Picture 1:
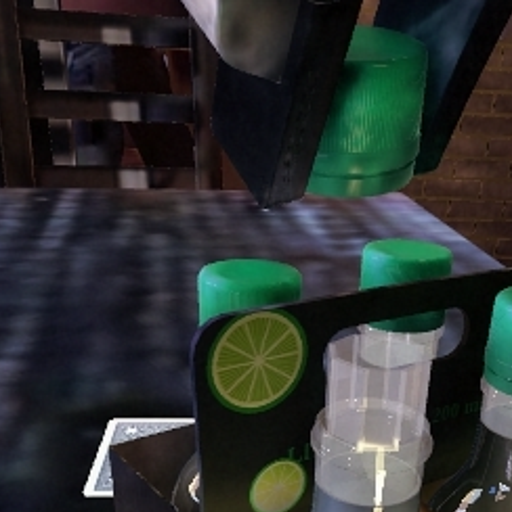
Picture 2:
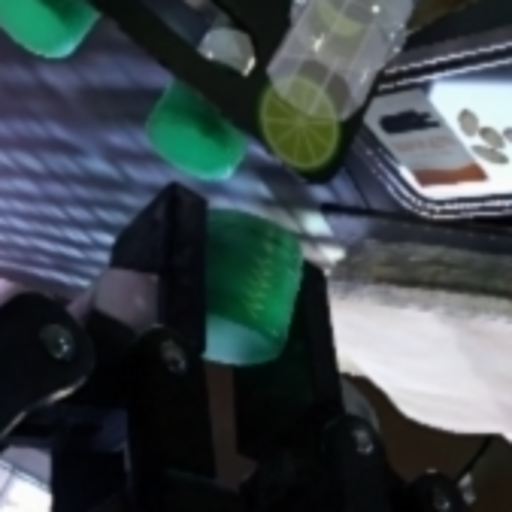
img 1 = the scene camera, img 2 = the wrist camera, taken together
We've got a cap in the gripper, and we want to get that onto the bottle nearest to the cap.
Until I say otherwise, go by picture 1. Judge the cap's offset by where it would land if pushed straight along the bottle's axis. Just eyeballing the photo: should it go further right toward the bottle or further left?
It should go further right.

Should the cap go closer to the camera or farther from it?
Closer

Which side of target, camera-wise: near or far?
Far.

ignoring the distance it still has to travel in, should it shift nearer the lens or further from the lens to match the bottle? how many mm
nearer the lens, 3.5 mm

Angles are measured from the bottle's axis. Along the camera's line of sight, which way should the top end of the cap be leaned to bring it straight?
Away from the camera

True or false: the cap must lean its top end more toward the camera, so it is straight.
False

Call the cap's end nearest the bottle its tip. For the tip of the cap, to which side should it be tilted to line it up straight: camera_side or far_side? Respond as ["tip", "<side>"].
["tip", "camera_side"]
